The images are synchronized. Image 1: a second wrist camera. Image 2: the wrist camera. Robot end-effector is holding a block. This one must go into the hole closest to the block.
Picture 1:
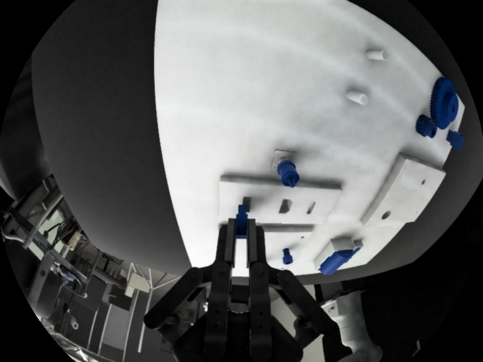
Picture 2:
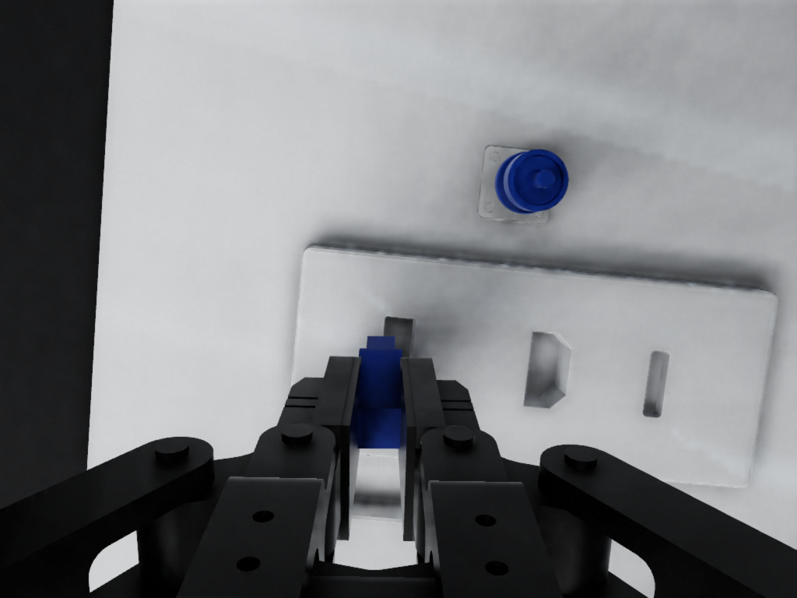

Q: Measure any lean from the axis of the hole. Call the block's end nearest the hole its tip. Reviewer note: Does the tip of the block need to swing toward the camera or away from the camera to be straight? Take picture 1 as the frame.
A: The tip needs to swing 15° away from the camera.

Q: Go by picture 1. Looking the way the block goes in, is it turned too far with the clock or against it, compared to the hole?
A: Against it

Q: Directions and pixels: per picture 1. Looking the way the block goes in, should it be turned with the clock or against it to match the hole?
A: With it

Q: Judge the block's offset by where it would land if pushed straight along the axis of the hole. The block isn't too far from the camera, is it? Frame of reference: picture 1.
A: Yes, it is.

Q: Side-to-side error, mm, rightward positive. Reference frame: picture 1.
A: -3.9 mm

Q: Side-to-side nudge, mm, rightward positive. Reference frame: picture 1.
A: 3.9 mm

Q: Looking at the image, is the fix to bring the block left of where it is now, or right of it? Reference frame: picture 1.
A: The fix is to bring it right.
